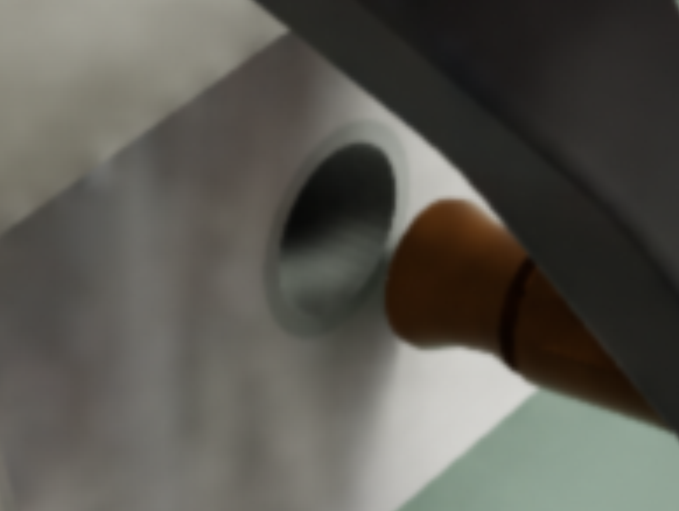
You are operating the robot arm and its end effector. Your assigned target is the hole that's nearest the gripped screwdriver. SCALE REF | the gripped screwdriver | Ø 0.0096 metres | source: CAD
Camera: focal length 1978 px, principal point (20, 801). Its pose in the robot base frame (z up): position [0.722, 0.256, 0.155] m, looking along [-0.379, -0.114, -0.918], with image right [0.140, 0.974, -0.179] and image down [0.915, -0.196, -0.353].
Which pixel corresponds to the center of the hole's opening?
(338, 231)
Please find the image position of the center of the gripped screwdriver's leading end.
(428, 270)
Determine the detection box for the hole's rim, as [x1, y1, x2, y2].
[278, 142, 395, 317]
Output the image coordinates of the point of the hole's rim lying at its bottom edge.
(303, 316)
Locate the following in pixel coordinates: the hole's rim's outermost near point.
(289, 212)
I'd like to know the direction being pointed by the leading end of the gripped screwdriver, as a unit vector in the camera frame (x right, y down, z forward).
[-0.65, -0.41, 0.64]
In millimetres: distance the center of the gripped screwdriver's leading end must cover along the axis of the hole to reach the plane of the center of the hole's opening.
4.1 mm
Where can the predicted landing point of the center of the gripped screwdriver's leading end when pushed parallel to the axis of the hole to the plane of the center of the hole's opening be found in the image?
(379, 251)
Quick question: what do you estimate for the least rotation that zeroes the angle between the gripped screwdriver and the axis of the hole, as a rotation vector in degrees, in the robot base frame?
[-3, 4, -1]
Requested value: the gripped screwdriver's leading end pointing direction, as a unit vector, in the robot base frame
[-0.71, -0.63, -0.32]
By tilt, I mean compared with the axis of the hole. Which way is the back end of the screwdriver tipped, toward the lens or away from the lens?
Toward the lens
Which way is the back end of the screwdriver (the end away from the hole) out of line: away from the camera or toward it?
Toward it
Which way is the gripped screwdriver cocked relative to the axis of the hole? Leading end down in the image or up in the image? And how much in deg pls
down, 4°
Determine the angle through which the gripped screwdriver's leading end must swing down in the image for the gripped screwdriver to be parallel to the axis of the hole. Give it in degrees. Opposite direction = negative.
-4
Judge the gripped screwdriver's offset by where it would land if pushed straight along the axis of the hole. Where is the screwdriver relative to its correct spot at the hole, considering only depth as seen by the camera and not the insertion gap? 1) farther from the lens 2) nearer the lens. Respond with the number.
1
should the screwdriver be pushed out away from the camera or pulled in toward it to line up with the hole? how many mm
pulled in toward the camera, 5.2 mm
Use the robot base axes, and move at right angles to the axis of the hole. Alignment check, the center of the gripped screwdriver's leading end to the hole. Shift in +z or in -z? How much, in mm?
+z, 4.3 mm
